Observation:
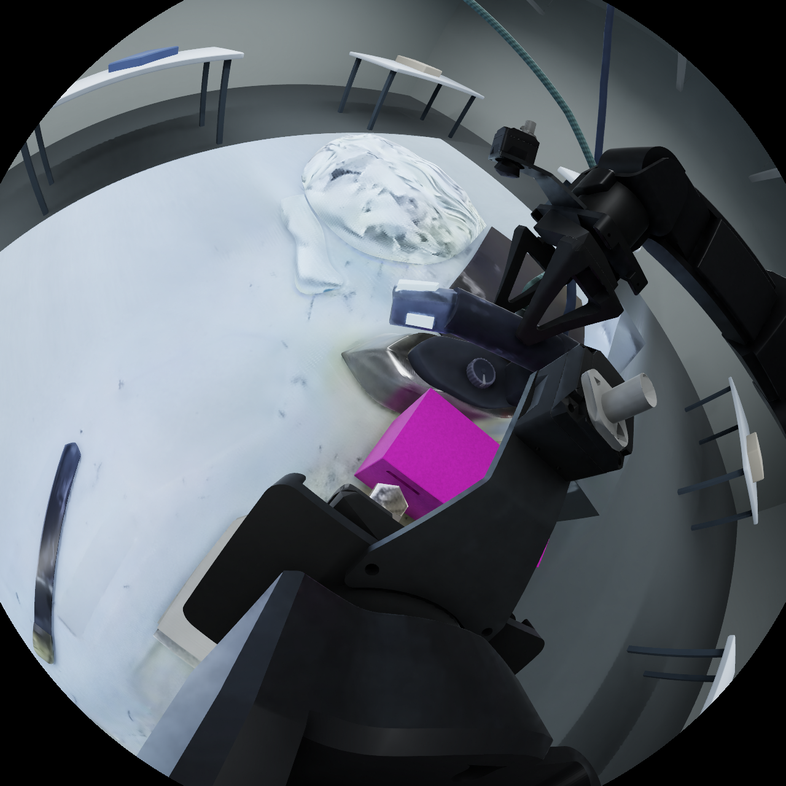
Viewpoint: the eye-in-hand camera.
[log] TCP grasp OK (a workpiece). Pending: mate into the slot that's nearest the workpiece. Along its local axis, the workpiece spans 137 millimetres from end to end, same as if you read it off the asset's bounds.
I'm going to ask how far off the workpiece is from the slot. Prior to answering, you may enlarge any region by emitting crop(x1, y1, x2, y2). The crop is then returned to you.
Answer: crop(350, 430, 450, 530)
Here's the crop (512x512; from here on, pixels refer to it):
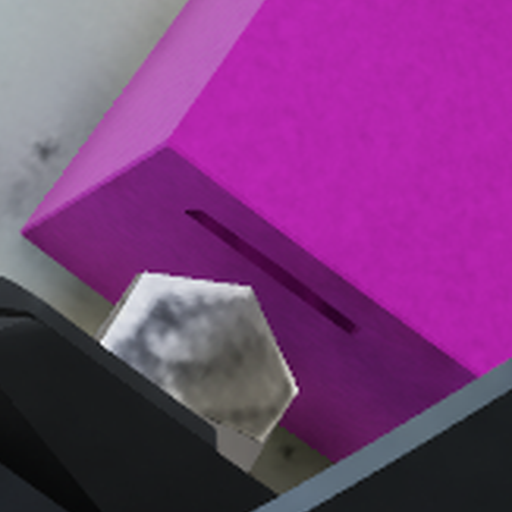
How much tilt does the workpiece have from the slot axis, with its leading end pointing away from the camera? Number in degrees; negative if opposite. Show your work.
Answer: If it were straight, the workpiece would be seen about 73° from end-on
It's seen about 69° from end-on
Its tail end leans 73 - 69 = 4° towards the camera, so its leading end points away from the camera
=> 4
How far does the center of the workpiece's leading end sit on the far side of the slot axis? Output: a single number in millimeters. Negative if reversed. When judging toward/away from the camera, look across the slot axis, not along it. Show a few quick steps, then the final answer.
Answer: Leading end at [247, 288], slot at [276, 272]
Gap along the axis ≈ 5.6 mm
Pushed straight in, it lands at [270, 252]
Its miss has a component of 14.0 px towards the camera
Scale that way ≈ 2.54 px/mm
Offset = 14.0 / 2.54 = 5.5 mm
=> -5.5
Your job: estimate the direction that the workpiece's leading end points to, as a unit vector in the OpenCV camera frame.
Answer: [0.50, -0.65, 0.57]
